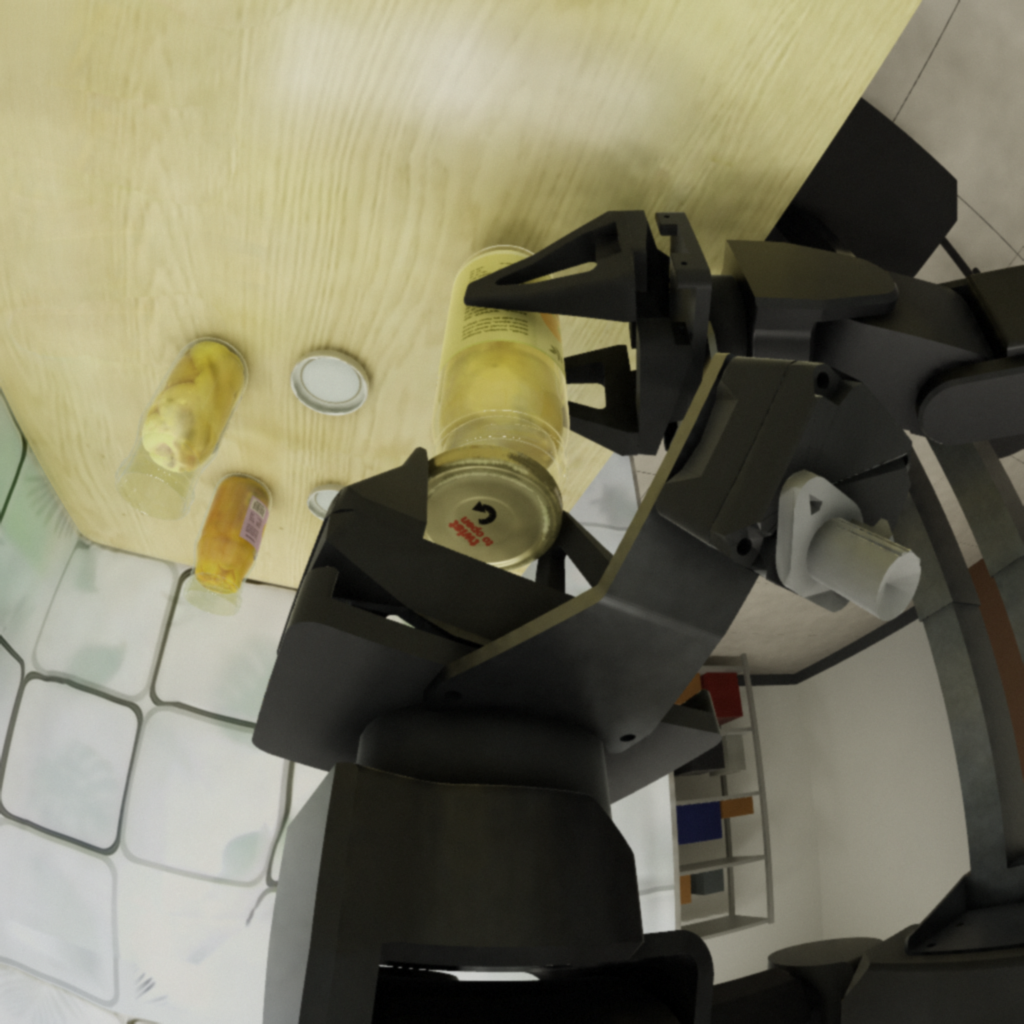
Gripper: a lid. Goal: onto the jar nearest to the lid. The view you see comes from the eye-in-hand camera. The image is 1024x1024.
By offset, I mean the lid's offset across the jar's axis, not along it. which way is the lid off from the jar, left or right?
left
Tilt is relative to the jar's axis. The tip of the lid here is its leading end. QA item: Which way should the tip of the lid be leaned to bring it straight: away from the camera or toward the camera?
The tip should be leaned 13° toward the camera.
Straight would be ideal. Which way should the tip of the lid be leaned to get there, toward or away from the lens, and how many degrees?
Toward the lens, 13°
